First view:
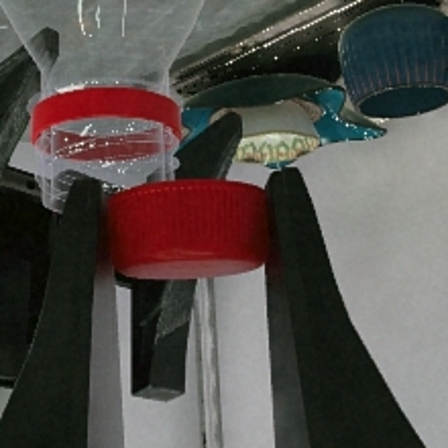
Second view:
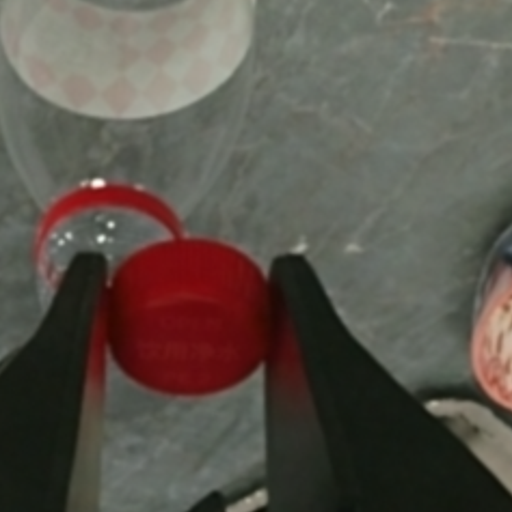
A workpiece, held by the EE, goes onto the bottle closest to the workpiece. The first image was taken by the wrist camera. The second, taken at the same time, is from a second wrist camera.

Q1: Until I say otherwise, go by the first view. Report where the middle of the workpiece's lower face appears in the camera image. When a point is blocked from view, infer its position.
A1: (187, 199)

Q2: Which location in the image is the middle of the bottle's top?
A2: (109, 202)

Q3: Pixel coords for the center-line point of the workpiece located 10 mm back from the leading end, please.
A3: (190, 254)

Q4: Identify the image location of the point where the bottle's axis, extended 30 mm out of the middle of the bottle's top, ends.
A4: (114, 370)

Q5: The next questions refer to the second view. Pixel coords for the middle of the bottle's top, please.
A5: (107, 304)

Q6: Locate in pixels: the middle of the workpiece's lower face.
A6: (188, 297)

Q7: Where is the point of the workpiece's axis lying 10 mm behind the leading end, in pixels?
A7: (188, 339)

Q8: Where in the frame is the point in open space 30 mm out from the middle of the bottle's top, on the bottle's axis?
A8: (100, 437)

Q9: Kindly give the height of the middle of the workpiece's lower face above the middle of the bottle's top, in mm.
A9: 1.1

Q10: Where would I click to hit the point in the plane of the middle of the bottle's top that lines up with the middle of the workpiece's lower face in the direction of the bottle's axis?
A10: (188, 293)

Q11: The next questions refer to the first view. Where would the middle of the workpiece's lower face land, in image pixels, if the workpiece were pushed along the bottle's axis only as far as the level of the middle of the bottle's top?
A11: (187, 193)

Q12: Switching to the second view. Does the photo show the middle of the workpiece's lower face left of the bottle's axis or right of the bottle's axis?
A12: Right

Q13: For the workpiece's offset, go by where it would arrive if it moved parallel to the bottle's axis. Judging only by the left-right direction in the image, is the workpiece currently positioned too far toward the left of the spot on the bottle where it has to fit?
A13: No

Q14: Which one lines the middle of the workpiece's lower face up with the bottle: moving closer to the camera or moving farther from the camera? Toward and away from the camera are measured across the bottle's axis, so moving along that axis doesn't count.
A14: Farther

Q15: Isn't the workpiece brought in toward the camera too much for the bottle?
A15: Yes
